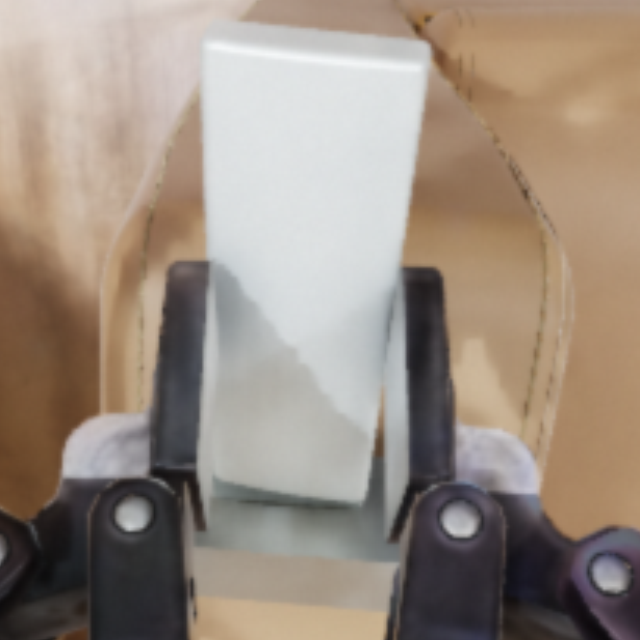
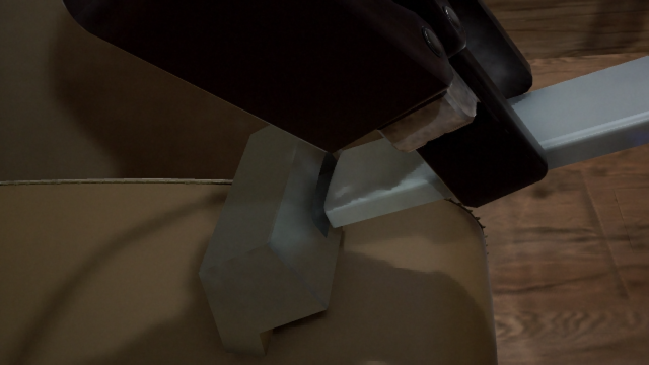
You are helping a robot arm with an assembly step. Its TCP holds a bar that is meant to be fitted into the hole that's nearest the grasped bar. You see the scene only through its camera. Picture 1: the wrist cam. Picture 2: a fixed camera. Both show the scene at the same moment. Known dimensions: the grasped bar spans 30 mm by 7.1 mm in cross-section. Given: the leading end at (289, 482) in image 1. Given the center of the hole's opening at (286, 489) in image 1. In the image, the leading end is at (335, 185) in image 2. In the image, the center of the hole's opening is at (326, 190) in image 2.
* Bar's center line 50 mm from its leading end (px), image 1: (301, 281)
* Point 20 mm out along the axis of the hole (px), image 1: (288, 432)
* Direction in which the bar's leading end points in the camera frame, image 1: [-0.02, 0.68, 0.73]
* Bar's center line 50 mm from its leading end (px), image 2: (519, 131)
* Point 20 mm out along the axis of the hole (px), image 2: (389, 162)
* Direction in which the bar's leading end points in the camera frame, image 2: [-0.89, 0.26, 0.37]
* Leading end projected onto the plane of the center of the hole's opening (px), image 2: (324, 190)
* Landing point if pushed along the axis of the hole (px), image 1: (289, 492)
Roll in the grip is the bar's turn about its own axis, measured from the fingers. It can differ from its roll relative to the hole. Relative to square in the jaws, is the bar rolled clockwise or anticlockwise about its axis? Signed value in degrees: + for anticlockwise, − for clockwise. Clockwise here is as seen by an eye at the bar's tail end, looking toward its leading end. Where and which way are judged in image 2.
-9
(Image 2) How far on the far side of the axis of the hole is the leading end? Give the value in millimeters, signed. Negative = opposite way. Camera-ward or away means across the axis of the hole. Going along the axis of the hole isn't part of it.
-0.9
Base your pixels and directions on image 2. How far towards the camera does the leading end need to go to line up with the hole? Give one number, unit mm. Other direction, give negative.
-0.9
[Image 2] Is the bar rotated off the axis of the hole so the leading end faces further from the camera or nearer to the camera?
Nearer
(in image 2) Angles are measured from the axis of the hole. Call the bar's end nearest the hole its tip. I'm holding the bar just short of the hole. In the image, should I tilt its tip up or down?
Down
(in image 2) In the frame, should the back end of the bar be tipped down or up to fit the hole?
up
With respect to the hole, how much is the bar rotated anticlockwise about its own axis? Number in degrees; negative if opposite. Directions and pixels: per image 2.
-6
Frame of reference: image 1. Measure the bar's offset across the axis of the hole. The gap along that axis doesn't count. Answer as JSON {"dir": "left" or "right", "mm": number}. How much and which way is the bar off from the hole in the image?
{"dir": "right", "mm": 0.7}
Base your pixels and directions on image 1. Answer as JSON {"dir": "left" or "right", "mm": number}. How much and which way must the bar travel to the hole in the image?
{"dir": "left", "mm": 0.7}
